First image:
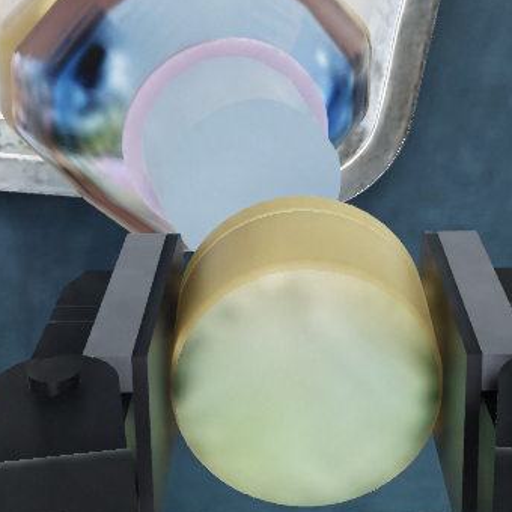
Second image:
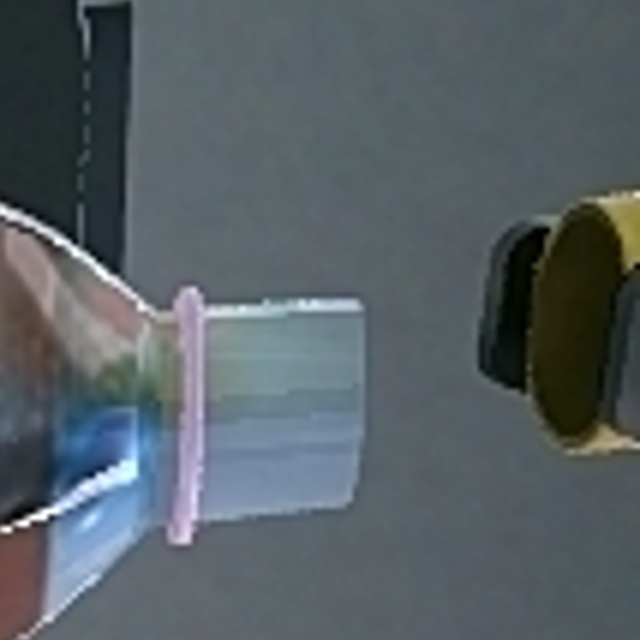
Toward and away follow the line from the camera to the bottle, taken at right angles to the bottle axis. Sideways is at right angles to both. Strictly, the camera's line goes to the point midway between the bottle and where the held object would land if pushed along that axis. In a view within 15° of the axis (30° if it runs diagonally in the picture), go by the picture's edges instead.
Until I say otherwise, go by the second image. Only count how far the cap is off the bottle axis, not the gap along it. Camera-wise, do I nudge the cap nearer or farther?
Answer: farther
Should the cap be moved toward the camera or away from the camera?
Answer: away from the camera
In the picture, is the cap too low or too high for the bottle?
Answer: It's too high in the picture.
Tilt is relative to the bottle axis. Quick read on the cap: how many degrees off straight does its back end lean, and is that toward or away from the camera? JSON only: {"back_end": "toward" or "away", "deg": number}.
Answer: {"back_end": "away", "deg": 13}
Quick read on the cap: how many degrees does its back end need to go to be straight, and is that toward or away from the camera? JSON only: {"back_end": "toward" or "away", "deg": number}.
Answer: {"back_end": "toward", "deg": 13}
